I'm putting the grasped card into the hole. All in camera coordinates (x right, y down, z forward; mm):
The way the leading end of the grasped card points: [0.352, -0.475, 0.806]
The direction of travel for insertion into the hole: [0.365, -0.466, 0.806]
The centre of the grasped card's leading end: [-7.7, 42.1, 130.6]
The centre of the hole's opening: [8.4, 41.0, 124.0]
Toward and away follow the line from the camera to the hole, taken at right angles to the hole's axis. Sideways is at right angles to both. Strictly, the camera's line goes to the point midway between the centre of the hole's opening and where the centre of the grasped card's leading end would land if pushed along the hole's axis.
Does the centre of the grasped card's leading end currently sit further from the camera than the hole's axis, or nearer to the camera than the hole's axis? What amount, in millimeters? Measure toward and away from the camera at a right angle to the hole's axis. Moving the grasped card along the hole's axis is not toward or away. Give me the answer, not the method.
9.3 mm further
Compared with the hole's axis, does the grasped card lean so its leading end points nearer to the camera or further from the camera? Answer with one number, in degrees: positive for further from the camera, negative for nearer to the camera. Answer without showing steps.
0
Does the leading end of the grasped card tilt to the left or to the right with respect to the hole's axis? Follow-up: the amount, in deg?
1° left
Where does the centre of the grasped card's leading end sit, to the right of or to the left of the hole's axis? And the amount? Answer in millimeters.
14.8 mm left
